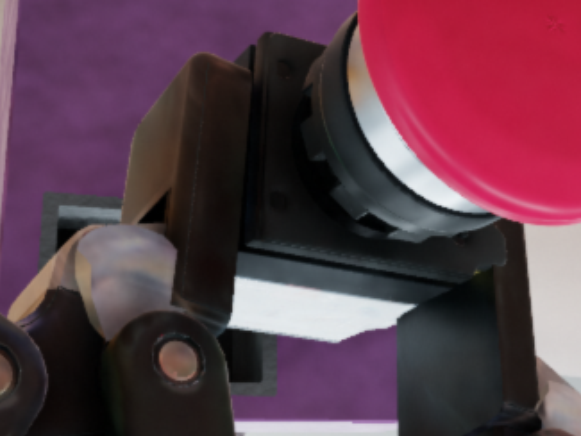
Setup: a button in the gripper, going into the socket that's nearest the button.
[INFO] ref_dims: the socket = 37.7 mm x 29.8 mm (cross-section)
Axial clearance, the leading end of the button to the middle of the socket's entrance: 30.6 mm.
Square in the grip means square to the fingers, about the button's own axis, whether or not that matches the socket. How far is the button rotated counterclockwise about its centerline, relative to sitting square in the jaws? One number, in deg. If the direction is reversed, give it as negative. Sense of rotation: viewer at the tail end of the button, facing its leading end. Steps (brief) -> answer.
Across its leading end, its midline runs from (239,331) to (249,156)
Square in the fingers, that would run from (227,328) to (260,159)
So it's rolled about 8° counterclockwise
Answer: 8
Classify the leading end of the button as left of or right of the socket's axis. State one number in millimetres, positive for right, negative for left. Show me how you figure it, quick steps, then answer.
Leading end at (244,240), socket at (161,295)
Gap along the axis ≈ 30.6 mm
Pushed straight in, it lands at (188,278)
Its miss has a component of 26.2 px right
Scale that way ≈ 5.47 px/mm
Offset = 26.2 / 5.47 = 4.8 mm
Answer: 4.8
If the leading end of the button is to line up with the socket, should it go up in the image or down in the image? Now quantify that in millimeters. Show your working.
Leading end at (244,240), socket at (161,295)
Gap along the axis ≈ 30.6 mm
Pushed straight in, it lands at (188,278)
Its miss has a component of 18.9 px up in the image
Scale that way ≈ 5.58 px/mm
Offset = 18.9 / 5.58 = 3.4 mm
Answer: 3.4 mm down
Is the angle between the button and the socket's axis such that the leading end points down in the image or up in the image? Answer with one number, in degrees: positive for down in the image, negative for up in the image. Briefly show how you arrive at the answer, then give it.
Leading end at (244,240)
50 mm back along its center line: (407,128)
If it were straight, that would be at (380,149)
The difference has a component of 25.6 px up in the image
At about 7.78 px/mm, that's 25.6 / 7.78 = 3.3 mm
Its tail end leans asin(3.3 / 50) = 4° that way, so its leading end points down in the image
Answer: 4
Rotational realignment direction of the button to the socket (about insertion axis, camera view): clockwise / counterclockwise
counterclockwise
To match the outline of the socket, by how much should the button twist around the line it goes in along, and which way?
Anticlockwise, 5°.
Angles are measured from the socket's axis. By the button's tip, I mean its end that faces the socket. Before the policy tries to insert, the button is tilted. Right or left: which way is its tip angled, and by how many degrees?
Left, 4 degrees
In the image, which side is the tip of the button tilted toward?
Left
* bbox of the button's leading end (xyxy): [138, 136, 336, 344]
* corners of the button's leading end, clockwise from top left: (155,136), (336,174), (333,344), (138,317)
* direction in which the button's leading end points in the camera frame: [-0.48, 0.38, 0.79]
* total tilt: 6 degrees
